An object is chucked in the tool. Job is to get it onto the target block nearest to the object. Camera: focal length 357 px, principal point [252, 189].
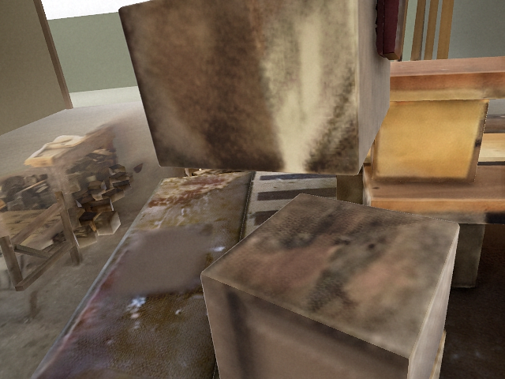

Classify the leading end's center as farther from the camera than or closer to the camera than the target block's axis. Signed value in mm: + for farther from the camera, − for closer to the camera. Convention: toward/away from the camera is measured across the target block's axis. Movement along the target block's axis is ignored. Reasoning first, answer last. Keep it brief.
Leading end at [285, 136], target block at [336, 245]
Gap along the axis ≈ 40.2 mm
Pushed straight on, it lands at [290, 210]
Its miss has a component of 35.9 px farther from the camera
Scale that way ≈ 1.06 px/mm
Offset = 35.9 / 1.06 = 33.9 mm
Final answer: +33.9

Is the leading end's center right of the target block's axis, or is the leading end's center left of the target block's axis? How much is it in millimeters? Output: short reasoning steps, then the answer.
Leading end at [285, 136], target block at [336, 245]
Gap along the axis ≈ 40.2 mm
Pushed straight on, it lands at [290, 210]
Its miss has a component of 44.0 px left
Scale that way ≈ 2.13 px/mm
Offset = 44.0 / 2.13 = 20.7 mm
Final answer: left, 20.7 mm

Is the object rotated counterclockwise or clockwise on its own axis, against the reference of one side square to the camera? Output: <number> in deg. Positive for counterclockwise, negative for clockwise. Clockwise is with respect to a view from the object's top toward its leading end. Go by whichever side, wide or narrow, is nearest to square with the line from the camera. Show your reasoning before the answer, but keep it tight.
Across its leading end, its midline runs from [211, 136] to [377, 135]
Square to the camera, that would run from [200, 146] to [375, 125]
So it's rolled about 22° clockwise
Final answer: -22

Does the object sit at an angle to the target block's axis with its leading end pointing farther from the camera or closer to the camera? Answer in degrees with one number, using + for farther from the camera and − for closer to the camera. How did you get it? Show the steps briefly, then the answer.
If it were straight, the object would be seen about 74° from end-on
It's seen about 74° from end-on
Its top leans 74 - 74 = 0°
Final answer: 0

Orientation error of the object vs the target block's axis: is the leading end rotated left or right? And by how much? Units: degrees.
right, 2°

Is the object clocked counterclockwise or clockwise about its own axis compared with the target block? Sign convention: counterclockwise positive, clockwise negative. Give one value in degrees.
+11

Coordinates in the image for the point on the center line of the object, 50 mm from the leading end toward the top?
[273, 21]

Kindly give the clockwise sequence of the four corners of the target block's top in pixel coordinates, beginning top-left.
[197, 272], [300, 191], [461, 221], [410, 359]

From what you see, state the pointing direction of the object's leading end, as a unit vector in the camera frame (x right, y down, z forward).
[0.14, 0.90, 0.41]

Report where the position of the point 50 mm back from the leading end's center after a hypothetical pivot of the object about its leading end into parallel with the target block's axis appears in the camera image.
[278, 21]
